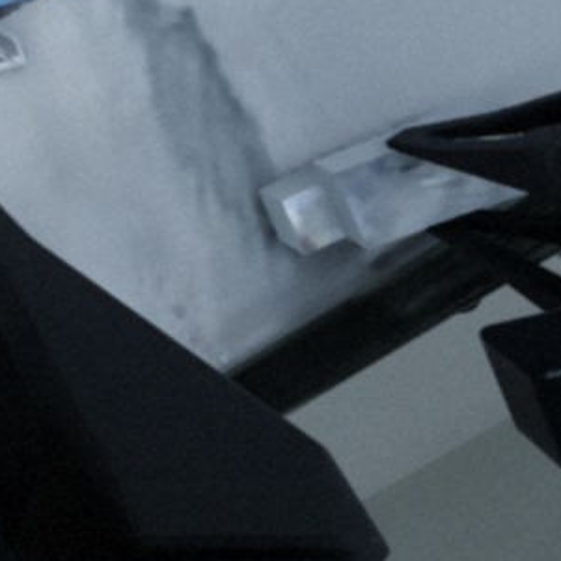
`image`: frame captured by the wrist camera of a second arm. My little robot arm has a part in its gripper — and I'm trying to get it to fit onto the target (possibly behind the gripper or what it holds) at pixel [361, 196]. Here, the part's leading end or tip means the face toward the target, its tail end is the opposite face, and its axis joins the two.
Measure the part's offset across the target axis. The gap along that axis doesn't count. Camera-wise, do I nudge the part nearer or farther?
nearer
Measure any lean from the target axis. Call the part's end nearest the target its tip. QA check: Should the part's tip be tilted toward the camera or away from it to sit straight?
The tip should be tilted 5° toward the camera.
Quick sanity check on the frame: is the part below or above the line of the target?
Above
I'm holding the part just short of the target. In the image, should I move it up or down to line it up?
down
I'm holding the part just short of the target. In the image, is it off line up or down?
up
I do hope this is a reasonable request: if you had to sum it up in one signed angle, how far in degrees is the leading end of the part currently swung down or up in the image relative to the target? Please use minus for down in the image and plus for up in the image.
+5°
